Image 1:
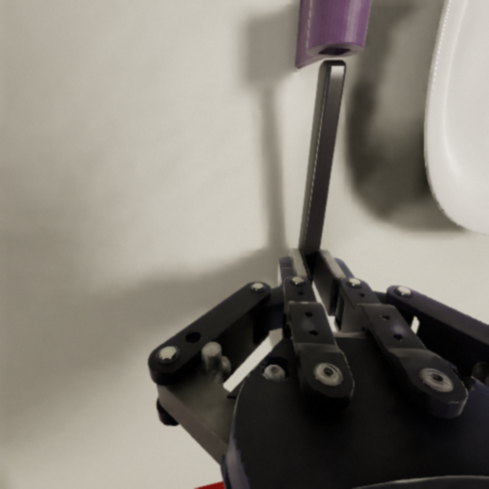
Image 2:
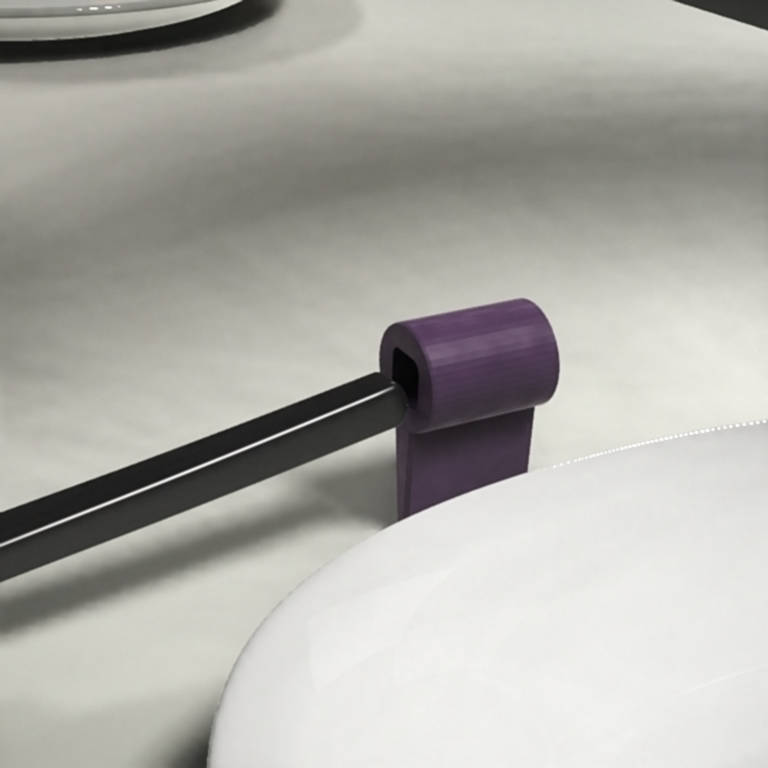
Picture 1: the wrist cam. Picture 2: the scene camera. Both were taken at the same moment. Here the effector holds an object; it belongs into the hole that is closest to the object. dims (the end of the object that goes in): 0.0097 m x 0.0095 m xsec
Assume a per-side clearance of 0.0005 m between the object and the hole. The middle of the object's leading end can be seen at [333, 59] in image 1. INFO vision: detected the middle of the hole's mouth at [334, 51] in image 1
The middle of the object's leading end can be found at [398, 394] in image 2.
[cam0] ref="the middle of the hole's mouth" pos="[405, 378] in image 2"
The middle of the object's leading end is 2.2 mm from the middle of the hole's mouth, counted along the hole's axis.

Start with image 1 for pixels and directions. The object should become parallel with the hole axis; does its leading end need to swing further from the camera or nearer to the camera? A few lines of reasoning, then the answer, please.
If it were straight, the object would be seen about 79° from end-on
It's seen about 87° from end-on
Its rear end leans 87 - 79 = 8° further from the camera, so its leading end points nearer to the camera
Answer: further
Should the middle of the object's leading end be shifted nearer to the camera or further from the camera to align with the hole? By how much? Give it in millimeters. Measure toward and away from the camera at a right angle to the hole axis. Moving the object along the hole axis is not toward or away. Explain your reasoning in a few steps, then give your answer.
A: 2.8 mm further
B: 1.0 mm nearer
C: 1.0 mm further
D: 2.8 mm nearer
Image 1: leading end at [333, 59], hole at [334, 51]
Image 2: leading end at [398, 394], hole at [405, 378]
Let g be the gap along the axis, d the offset away from image 1's camera, and s the offset to the right in image 1
s ≈ 0.2 mm
In image 1 it looks 2.7 mm out along the axis: 0.98 g + 0.21 d = 2.7
In image 2 it looks 2.8 mm across the axis (down is positive): 1.0 d + 0.01 s = 2.8
Solving: g = 2.2 mm, d = 2.8 mm
Answer: D
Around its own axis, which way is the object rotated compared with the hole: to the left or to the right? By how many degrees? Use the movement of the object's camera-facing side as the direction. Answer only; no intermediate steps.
left, 2°
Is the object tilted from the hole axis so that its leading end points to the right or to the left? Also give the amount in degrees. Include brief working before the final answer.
Leading end at [333, 59]
50 mm back along its center line: [317, 177]
If it were straight, that would be at [318, 180]
The difference has a component of 1.0 px to the left
At about 2.05 px/mm, that's 1.0 / 2.05 = 0.5 mm
Its rear end leans asin(0.5 / 50) = 1° that way, so its leading end points to the right
Answer: right, 1°
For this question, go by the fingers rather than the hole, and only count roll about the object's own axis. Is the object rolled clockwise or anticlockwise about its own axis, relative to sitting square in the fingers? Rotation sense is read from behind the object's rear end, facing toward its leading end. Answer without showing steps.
clockwise
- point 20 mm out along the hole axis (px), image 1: [327, 106]
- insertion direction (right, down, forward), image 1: [0.02, -0.92, -0.39]
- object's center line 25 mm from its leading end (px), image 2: [286, 437]
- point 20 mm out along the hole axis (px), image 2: [313, 398]
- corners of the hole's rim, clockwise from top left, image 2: [393, 343], [419, 364], [417, 413], [391, 392]
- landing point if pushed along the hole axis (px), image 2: [408, 392]
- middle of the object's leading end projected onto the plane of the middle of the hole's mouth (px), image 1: [334, 53]
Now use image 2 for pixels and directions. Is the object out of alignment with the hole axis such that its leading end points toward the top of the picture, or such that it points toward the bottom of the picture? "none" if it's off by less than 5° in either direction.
up
